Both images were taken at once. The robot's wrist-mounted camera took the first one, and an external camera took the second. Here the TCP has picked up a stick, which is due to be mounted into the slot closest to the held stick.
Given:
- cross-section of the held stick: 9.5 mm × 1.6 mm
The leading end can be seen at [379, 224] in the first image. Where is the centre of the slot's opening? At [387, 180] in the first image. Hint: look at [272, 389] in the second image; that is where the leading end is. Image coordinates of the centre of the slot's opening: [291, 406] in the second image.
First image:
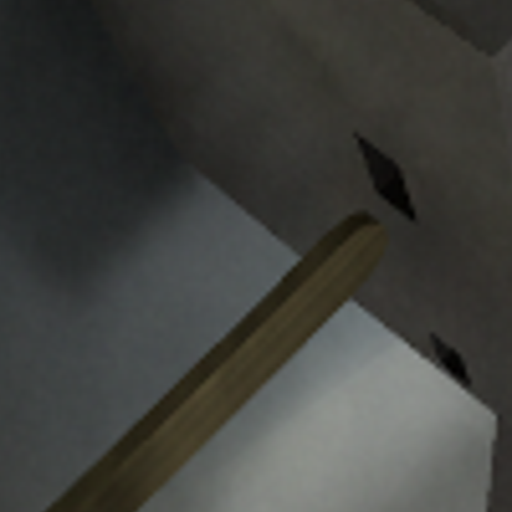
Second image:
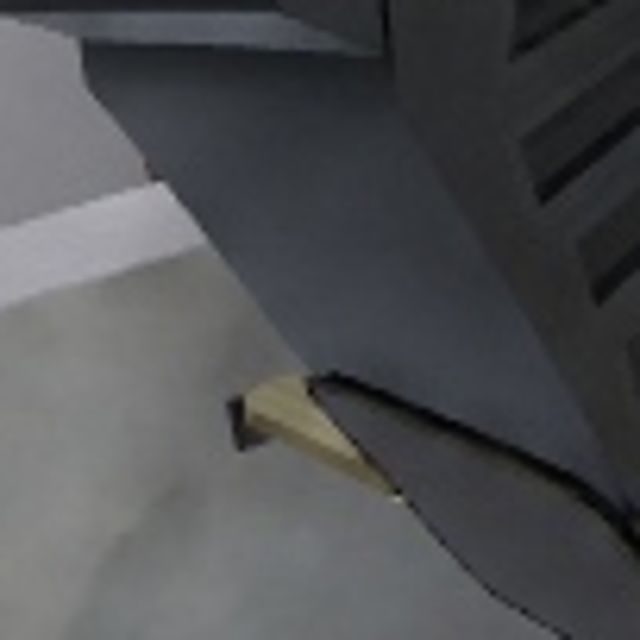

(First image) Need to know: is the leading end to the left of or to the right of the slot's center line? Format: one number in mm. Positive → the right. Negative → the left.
2.1

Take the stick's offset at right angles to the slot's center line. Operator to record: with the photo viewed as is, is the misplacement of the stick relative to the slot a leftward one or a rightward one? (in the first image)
Rightward

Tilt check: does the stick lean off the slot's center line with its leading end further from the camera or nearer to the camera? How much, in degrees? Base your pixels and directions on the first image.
0°

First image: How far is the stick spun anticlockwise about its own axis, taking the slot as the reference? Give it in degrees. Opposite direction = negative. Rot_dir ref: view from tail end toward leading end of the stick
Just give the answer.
1

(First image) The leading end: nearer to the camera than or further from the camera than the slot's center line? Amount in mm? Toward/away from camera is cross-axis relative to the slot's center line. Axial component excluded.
5.3 mm nearer

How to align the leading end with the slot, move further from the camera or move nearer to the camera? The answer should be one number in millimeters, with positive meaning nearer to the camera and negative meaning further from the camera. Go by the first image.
-5.3
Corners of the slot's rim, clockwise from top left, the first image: [354, 131], [398, 165], [418, 225], [376, 193]
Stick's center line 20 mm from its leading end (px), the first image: [210, 395]
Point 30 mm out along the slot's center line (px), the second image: [499, 503]
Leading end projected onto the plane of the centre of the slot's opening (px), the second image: [246, 378]
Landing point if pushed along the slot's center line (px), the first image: [415, 186]

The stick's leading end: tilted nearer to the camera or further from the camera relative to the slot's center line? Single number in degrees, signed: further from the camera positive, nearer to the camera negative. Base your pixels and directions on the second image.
-1
